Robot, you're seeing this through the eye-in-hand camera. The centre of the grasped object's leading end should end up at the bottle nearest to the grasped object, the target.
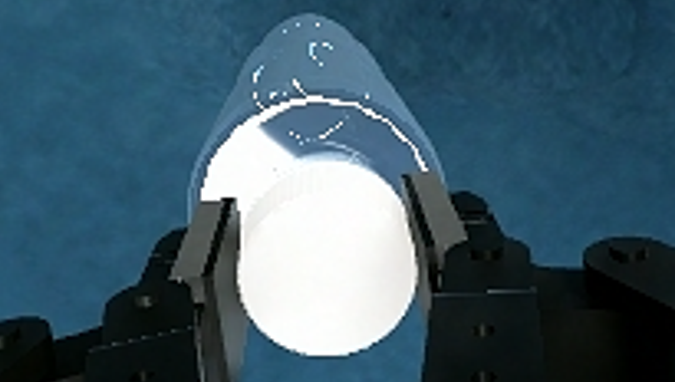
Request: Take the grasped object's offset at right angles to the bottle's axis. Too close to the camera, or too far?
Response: Too close.

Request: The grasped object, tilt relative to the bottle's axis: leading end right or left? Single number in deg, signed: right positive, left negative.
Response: 0

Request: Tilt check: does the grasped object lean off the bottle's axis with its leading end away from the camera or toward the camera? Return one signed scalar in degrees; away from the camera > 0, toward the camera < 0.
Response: -7

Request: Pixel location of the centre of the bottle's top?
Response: [325, 230]

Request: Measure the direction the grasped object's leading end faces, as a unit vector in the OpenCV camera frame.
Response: [-0.06, -0.23, 0.97]

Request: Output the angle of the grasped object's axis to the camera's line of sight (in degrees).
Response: 25°

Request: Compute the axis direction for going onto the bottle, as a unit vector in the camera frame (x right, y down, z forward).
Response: [-0.05, -0.11, 0.99]

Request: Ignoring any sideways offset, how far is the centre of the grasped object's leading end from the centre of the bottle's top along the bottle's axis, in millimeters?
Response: 16.3 mm

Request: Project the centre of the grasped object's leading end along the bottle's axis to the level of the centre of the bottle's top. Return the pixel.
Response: [324, 215]
